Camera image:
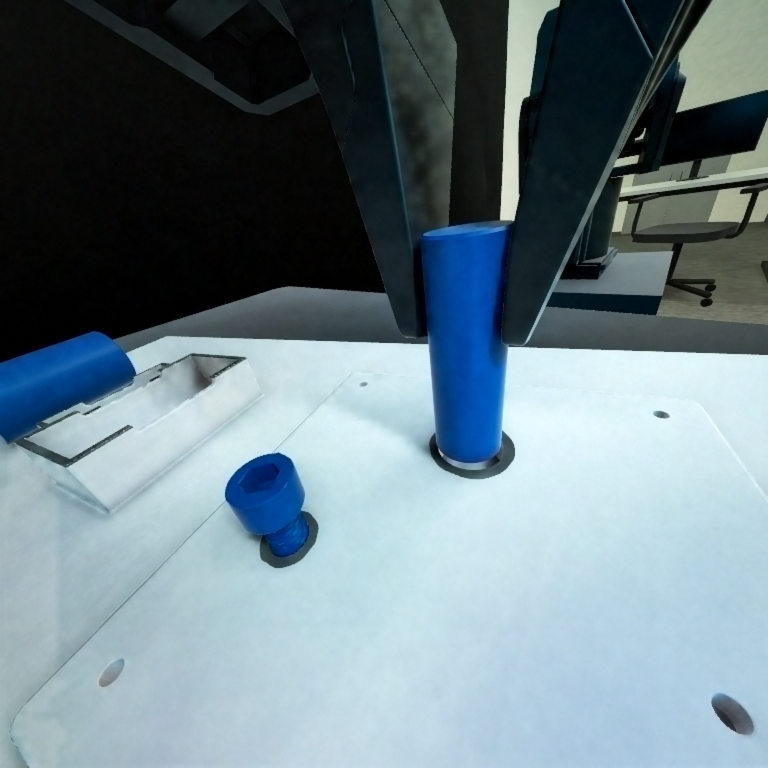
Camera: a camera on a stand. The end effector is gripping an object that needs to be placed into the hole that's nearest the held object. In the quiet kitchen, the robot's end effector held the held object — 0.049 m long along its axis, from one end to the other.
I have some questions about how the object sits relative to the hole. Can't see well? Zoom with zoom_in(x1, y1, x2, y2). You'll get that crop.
zoom_in(220, 140, 620, 540)
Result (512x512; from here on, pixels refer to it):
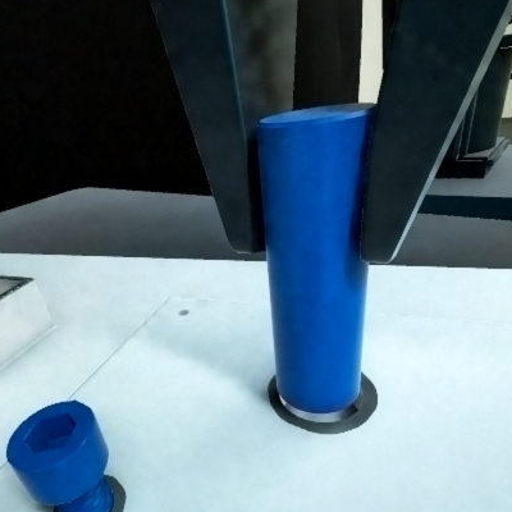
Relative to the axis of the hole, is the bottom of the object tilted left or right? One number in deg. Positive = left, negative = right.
0.3
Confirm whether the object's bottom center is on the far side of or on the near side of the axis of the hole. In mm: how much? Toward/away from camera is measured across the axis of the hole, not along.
1.7 mm to the near side
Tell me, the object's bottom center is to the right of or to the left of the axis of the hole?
Left
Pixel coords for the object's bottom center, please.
[317, 385]
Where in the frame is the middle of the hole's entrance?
[320, 391]
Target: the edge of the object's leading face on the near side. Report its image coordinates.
[317, 415]
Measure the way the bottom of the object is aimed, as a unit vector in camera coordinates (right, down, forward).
[0.15, 0.84, 0.51]
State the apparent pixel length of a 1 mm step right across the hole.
5.0
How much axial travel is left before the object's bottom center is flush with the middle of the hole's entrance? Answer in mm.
3.0 mm
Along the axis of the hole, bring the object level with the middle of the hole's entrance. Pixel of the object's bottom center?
[317, 396]
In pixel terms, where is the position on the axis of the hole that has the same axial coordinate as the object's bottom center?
[320, 380]
